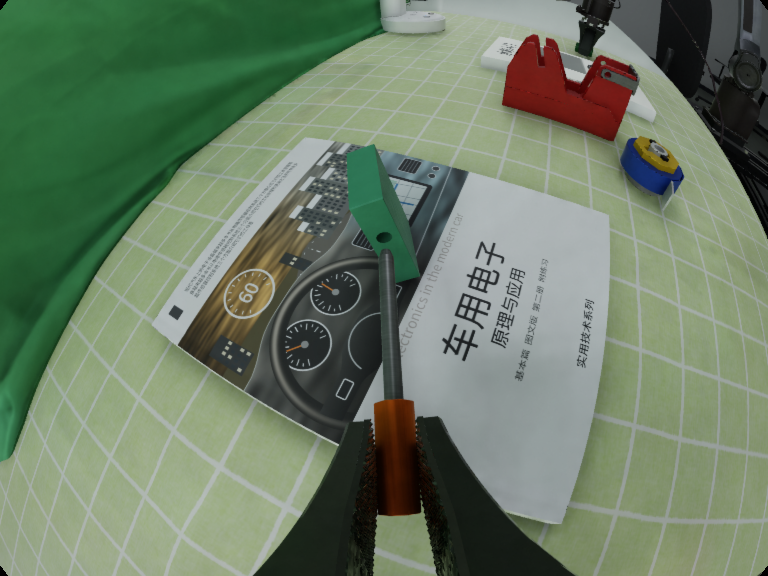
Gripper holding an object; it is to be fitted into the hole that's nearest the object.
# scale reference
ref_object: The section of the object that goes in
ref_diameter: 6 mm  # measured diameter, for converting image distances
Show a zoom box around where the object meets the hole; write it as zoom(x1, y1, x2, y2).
zoom(340, 200, 470, 330)
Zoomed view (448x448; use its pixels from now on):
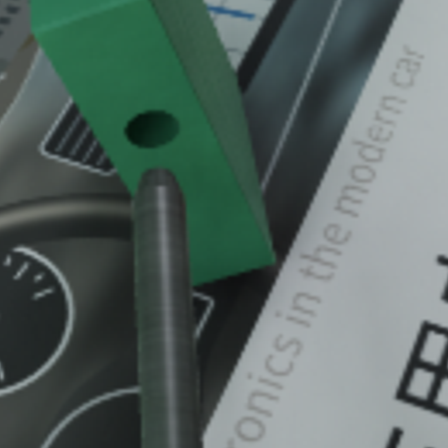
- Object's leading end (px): (157, 178)
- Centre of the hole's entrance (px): (152, 129)
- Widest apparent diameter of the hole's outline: 56 px
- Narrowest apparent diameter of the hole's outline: 37 px
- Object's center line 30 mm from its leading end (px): (170, 408)
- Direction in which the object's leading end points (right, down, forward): [-0.04, -0.83, 0.56]
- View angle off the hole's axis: 48.4°
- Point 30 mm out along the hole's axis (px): (182, 341)
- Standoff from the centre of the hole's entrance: 9.1 mm
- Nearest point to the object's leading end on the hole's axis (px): (160, 187)
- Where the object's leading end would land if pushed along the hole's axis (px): (149, 120)

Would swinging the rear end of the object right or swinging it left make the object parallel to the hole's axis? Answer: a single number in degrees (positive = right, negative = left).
3.6

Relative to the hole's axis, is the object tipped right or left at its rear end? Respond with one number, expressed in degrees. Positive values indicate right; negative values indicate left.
-3.6

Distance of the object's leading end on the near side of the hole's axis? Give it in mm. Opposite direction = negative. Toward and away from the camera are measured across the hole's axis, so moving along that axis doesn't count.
1.7

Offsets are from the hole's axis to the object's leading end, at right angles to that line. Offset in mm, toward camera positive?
1.7 mm
